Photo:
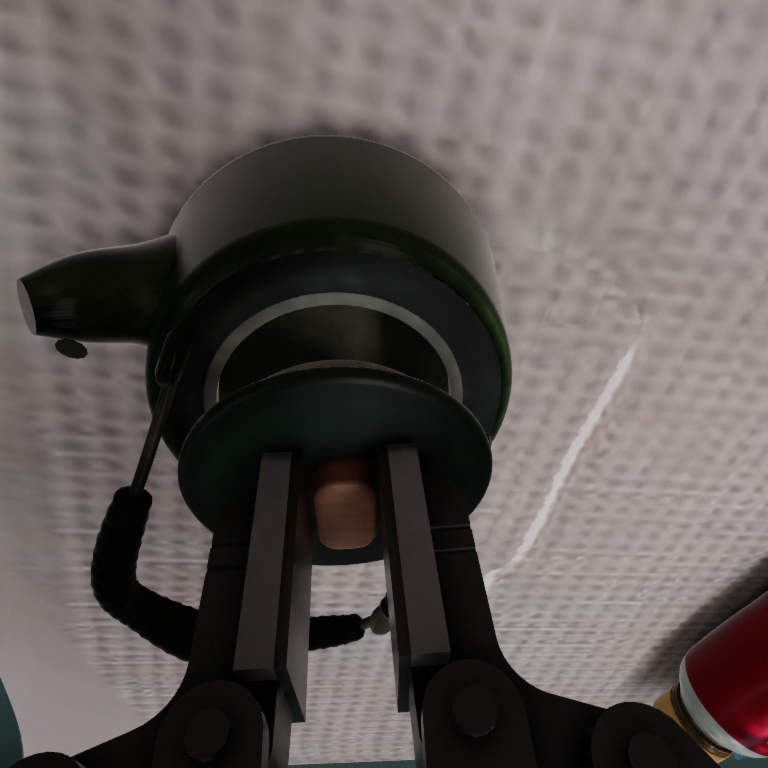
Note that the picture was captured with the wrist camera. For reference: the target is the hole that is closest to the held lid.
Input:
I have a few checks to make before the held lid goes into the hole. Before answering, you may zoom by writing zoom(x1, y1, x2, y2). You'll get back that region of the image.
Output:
zoom(110, 160, 580, 630)
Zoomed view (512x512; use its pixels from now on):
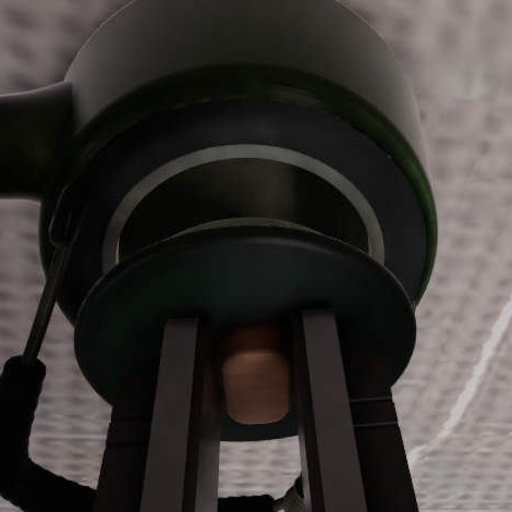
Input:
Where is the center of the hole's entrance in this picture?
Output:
(246,272)
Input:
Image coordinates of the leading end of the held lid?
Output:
(248,304)
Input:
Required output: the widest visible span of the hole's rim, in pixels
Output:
258 px
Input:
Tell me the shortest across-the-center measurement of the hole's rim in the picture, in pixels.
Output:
203 px
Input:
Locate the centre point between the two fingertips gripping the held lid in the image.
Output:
(254,382)
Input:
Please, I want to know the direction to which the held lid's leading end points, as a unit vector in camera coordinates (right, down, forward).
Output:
[-0.08, -0.69, 0.72]
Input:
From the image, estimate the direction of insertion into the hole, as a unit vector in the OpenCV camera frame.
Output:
[-0.09, -0.58, 0.81]
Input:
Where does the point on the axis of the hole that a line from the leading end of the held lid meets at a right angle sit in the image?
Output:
(247,305)
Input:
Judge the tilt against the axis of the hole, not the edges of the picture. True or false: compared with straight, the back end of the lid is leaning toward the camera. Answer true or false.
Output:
false
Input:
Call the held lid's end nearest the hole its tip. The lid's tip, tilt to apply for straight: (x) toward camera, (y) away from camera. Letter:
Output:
y
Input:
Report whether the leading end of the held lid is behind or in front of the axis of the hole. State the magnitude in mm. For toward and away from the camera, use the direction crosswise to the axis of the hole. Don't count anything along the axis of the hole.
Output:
In front, 0.2 mm
